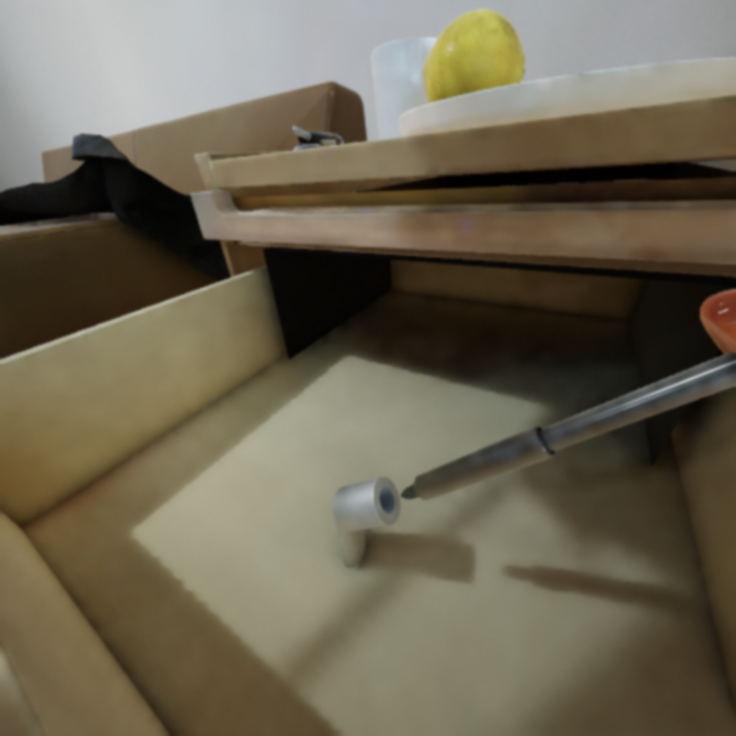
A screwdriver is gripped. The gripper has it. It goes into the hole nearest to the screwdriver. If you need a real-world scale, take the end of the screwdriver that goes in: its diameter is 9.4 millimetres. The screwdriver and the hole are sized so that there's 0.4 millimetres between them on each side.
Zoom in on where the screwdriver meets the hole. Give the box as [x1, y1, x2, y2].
[320, 400, 470, 550]
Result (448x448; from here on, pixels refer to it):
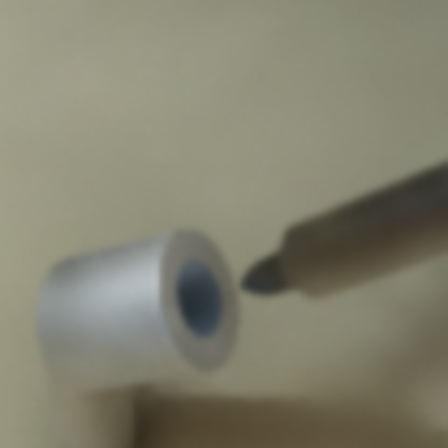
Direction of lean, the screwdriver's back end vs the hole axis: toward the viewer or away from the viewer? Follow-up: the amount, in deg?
Toward, 9°
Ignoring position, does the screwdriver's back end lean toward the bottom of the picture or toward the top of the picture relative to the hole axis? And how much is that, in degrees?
Up, 6°
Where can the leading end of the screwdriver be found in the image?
(242, 286)
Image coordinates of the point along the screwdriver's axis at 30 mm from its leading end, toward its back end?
(428, 215)
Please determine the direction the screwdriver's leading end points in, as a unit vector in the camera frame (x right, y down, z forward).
[-0.64, 0.50, 0.58]
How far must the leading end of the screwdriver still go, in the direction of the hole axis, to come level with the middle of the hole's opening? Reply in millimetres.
8.3 mm
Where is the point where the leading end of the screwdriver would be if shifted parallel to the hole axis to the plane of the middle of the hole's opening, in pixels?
(192, 296)
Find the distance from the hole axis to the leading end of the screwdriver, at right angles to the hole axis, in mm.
1.7 mm
